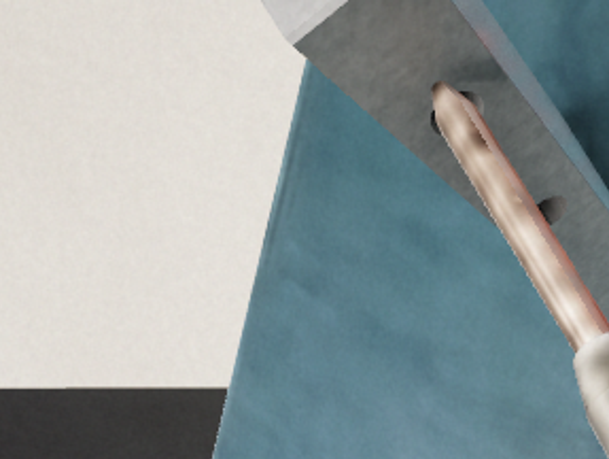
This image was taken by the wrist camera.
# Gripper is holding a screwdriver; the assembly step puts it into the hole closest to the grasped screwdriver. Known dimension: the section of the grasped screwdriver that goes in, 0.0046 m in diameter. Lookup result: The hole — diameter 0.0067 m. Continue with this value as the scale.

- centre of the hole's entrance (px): (457, 114)
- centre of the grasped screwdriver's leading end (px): (440, 89)
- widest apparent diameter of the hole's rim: 58 px
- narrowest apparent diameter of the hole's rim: 41 px
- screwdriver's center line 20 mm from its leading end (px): (532, 240)
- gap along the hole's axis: 1.7 mm
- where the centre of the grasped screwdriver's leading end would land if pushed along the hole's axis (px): (431, 75)
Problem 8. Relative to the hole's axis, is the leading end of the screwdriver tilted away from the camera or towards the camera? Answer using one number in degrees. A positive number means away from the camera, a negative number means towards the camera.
5
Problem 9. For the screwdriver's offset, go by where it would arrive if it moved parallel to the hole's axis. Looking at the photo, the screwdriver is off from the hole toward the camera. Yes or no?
Yes
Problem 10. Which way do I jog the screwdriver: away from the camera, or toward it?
away
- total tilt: 5°
